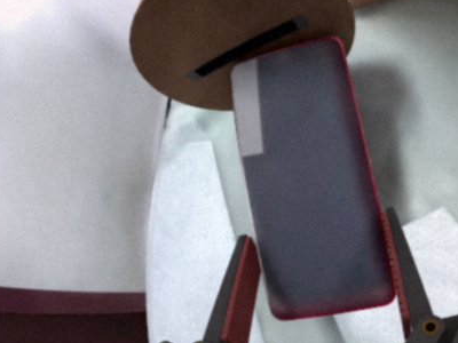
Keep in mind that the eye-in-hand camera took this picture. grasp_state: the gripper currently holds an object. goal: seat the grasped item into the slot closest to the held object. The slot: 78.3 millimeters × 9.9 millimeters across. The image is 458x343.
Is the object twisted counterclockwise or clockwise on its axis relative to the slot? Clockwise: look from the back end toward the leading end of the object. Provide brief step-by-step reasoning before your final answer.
Across its leading end, its midline runs from (235, 66) to (335, 38)
Matched to the slot, that would run from (239, 69) to (333, 33)
So it's rolled about 11° clockwise
Answer: Clockwise
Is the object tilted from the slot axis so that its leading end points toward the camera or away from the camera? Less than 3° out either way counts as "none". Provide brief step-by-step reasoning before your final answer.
Leading end at (283, 51)
50 mm back along its center line: (295, 119)
If it were straight, that would be at (292, 112)
The difference has a component of 9.1 px away from the camera
At about 0.87 px/mm, that's 9.1 / 0.87 = 10.5 mm
Its back end leans asin(10.5 / 50) = 12° that way, so its leading end points toward the camera
Answer: Toward
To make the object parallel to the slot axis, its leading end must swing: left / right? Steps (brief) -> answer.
Leading end at (283, 51)
50 mm back along its center line: (295, 119)
If it were straight, that would be at (292, 112)
The difference has a component of 3.5 px right
At about 1.66 px/mm, that's 3.5 / 1.66 = 2.1 mm
Its back end leans asin(2.1 / 50) = 2° that way, so its leading end points left
Answer: Right
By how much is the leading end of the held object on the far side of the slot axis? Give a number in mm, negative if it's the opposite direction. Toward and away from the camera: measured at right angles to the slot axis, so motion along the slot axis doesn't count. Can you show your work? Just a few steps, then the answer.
Leading end at (283, 51), slot at (242, 49)
Gap along the axis ≈ 3.8 mm
Pushed straight in, it lands at (283, 47)
Its miss has a component of 2.7 px away from the camera
Scale that way ≈ 1.01 px/mm
Offset = 2.7 / 1.01 = 2.7 mm
Answer: 2.7
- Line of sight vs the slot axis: 46°
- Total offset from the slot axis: 27.1 mm
